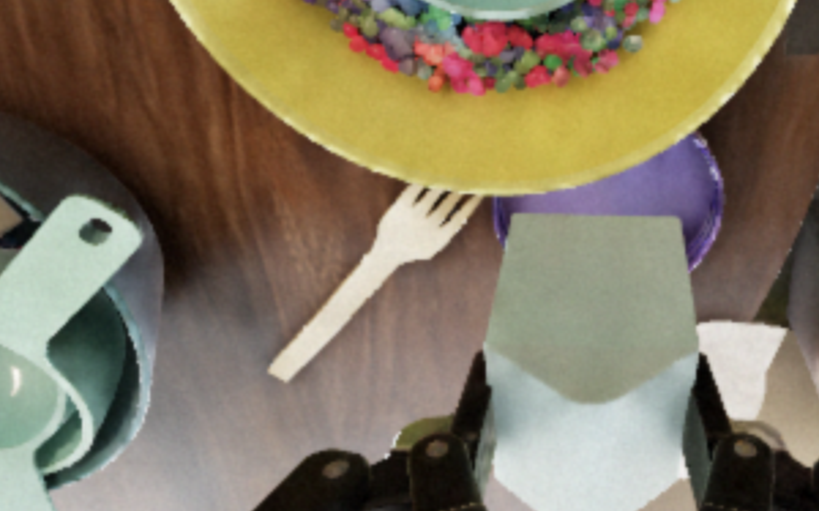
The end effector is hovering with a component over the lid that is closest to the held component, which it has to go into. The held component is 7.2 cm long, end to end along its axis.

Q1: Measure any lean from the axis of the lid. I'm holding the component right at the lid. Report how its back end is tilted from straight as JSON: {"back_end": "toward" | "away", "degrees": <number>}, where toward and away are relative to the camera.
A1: {"back_end": "away", "degrees": 4}

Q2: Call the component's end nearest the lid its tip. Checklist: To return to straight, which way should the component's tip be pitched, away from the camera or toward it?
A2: The tip should be pitched 4° away from the camera.

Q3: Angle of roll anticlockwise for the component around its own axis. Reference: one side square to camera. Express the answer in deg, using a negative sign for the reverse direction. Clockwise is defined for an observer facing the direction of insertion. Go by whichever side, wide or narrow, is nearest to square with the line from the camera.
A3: -1

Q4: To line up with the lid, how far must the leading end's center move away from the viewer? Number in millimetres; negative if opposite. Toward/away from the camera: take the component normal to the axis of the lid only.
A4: +9

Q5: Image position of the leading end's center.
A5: (593, 278)

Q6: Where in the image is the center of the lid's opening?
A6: (608, 211)

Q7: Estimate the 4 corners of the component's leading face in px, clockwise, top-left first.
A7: (512, 210), (680, 215), (665, 338), (517, 334)

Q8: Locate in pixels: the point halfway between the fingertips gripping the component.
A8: (590, 374)

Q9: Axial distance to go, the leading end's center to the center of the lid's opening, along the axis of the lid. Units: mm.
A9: 58 mm

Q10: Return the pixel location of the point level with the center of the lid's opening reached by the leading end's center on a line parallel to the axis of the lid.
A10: (593, 192)
